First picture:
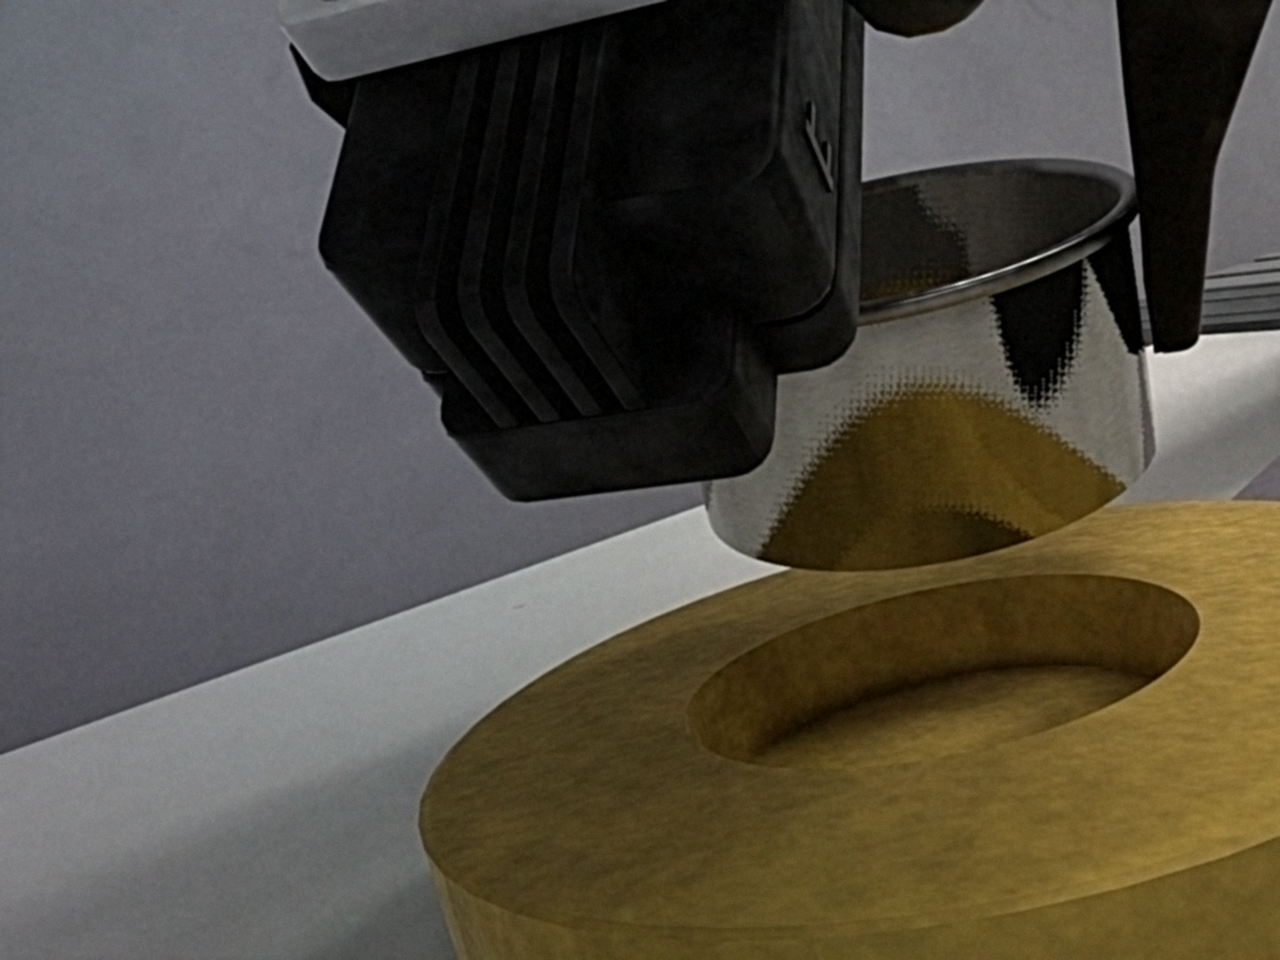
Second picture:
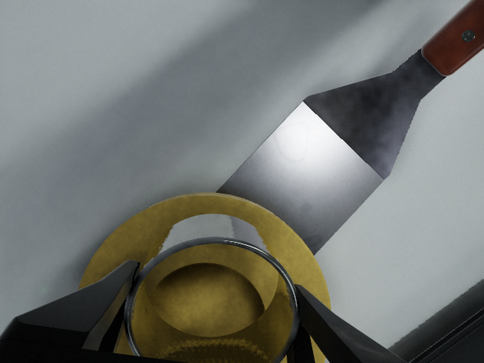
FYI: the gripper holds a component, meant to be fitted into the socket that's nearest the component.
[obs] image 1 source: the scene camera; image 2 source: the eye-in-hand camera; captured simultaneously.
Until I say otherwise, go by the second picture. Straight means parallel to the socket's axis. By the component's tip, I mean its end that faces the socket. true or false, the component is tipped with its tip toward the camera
true
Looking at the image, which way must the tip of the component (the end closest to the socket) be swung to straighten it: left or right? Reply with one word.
right
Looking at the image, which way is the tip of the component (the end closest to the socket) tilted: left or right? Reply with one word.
left
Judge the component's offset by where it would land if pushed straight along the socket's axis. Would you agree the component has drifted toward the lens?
Yes
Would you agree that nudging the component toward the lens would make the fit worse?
Yes
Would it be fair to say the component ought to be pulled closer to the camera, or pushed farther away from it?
pushed
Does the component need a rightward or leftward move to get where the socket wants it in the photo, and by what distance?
Leftward, 1.9 mm
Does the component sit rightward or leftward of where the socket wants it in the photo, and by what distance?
Rightward, 1.9 mm
